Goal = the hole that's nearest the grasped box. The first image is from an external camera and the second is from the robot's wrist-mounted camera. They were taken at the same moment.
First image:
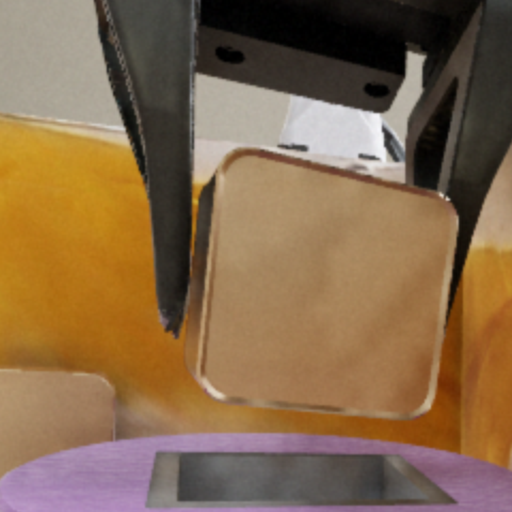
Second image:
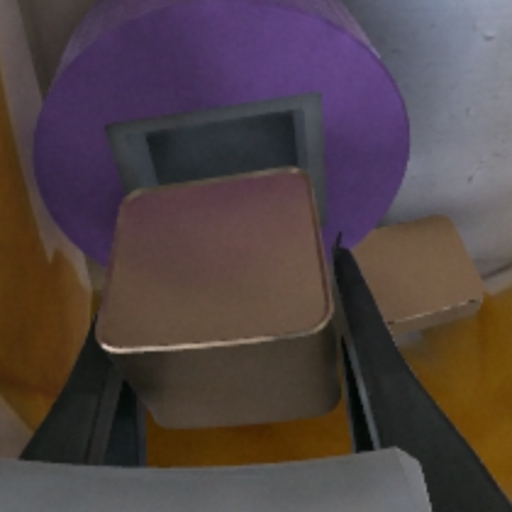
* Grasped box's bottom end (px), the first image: x=301, y=402
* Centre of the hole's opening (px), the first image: x=297, y=475
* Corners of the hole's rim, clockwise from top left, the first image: x=179, y=455, x=384, y=457, x=432, y=499, x=174, y=501
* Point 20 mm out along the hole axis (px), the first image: x=302, y=382
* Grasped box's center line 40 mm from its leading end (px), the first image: x=322, y=214
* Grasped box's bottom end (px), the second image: x=228, y=230
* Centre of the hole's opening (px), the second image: x=224, y=181
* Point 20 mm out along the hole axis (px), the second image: x=229, y=233
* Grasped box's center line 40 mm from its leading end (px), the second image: x=229, y=365
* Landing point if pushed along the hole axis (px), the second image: x=225, y=191
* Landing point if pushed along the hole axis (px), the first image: x=297, y=471

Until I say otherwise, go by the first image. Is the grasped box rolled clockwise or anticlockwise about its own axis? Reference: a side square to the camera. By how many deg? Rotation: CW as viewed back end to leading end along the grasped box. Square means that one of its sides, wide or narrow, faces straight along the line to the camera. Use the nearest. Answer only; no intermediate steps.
Anticlockwise, 12°

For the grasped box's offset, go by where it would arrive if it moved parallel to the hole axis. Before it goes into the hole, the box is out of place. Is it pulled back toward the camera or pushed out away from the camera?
Pushed out

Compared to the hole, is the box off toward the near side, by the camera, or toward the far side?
Toward the far side, 4.0 mm.

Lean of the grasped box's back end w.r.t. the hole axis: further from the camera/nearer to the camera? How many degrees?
Further, 1°

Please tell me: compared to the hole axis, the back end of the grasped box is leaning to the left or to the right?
Right

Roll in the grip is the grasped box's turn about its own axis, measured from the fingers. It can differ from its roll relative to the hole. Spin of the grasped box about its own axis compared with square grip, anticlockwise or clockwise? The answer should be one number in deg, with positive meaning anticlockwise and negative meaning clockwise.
4

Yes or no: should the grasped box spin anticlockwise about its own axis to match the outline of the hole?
No
